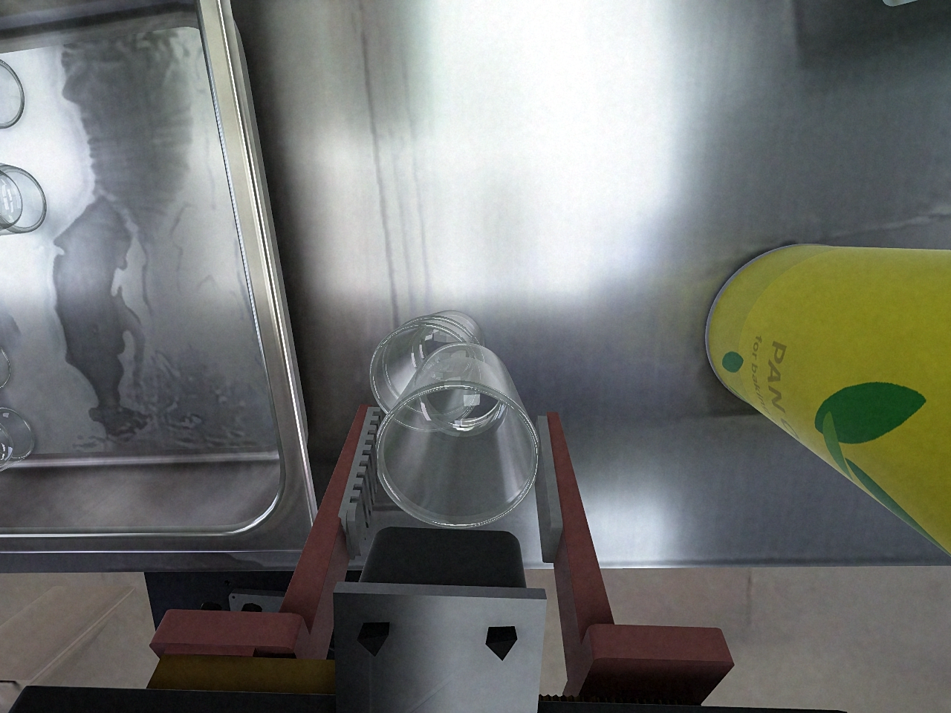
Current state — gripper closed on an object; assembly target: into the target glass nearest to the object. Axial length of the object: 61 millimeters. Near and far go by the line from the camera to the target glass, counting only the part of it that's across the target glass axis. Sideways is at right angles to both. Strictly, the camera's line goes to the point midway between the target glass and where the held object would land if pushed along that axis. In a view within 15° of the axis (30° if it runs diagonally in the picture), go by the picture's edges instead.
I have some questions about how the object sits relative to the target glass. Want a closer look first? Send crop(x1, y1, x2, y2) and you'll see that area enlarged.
crop(310, 240, 660, 590)
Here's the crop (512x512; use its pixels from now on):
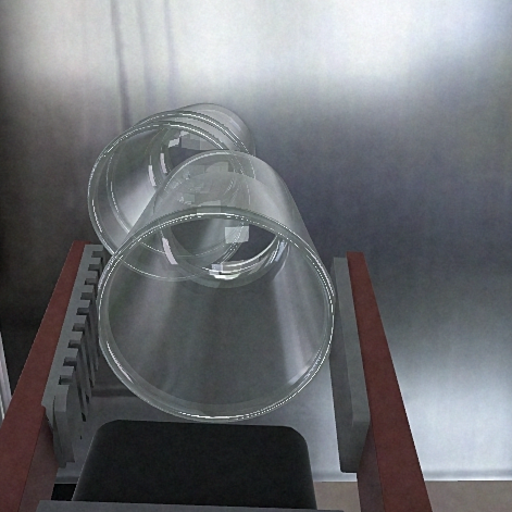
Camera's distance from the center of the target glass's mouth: 22.2 cm
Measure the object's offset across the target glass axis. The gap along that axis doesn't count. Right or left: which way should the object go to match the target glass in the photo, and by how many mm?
Left, 16 mm
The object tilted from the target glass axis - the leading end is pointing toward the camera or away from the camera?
Toward
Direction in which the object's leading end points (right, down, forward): [0.01, -0.34, 0.94]
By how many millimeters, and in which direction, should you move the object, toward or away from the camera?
11 mm away from the camera
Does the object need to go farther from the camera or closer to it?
Farther from the camera, by 11 mm.
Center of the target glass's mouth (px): (167, 204)
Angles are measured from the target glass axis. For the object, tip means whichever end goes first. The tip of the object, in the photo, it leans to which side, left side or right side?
left
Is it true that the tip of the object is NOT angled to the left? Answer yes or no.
no
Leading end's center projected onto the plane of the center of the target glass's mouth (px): (229, 202)
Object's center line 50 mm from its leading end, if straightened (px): (194, 278)
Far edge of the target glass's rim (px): (132, 265)
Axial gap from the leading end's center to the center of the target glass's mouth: 11 mm
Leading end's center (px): (224, 212)
